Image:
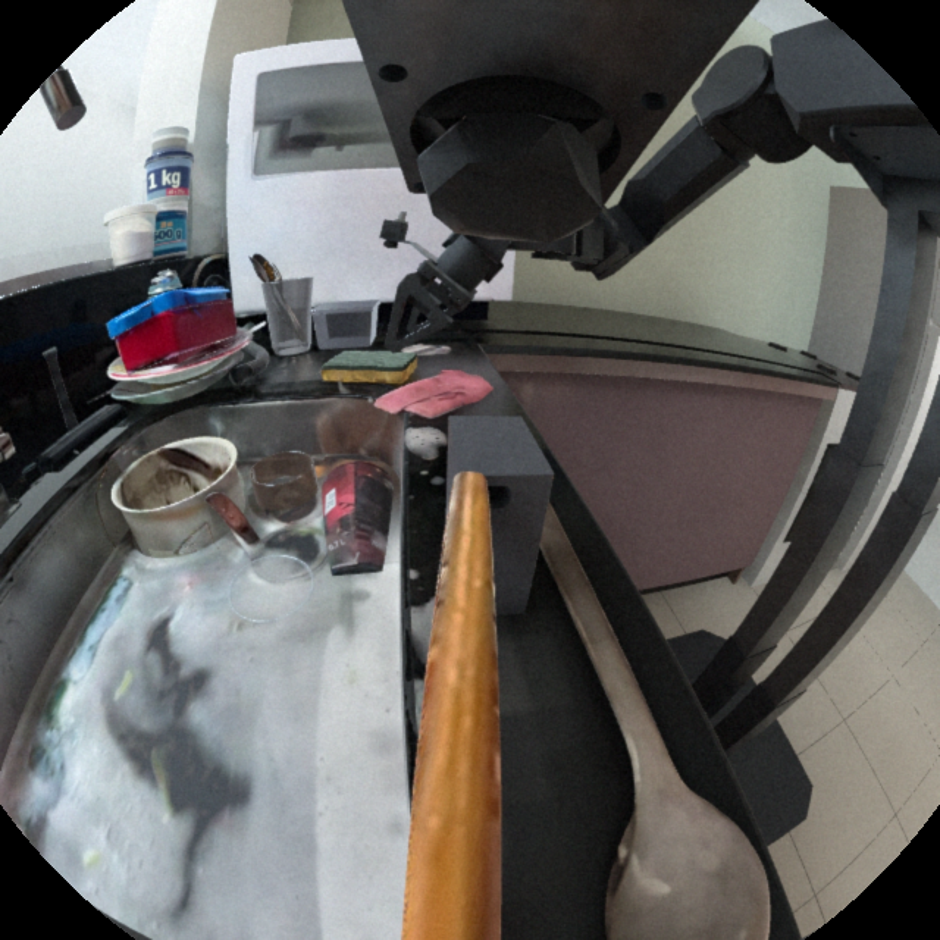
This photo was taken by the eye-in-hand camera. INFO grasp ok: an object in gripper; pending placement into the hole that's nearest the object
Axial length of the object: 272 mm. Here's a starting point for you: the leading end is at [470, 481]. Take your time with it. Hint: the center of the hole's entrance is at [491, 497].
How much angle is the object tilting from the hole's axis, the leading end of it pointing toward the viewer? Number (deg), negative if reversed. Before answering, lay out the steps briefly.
If it were straight, the object would be seen about 33° from end-on
It's seen about 37° from end-on
Its rear end leans 37 - 33 = 4° away from the viewer, so its leading end points toward the viewer
So: 4

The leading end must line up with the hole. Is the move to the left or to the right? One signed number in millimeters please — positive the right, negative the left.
5.7

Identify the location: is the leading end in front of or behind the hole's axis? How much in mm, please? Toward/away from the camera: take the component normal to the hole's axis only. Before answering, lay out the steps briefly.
Leading end at [470, 481], hole at [491, 497]
Gap along the axis ≈ 4.6 mm
Pushed straight in, it lands at [468, 473]
Its miss has a component of 28.5 px toward the viewer
Scale that way ≈ 2.39 px/mm
Offset = 28.5 / 2.39 = 11.9 mm
So: in front, 11.9 mm

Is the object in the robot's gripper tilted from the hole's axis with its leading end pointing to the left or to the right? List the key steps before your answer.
Leading end at [470, 481]
50 mm back along its center line: [465, 607]
If it were straight, that would be at [494, 595]
The difference has a component of 31.7 px to the left
At about 4.26 px/mm, that's 31.7 / 4.26 = 7.4 mm
Its rear end leans asin(7.4 / 50) = 9° that way, so its leading end points to the right
So: right
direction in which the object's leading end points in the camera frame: [0.02, -0.58, 0.82]
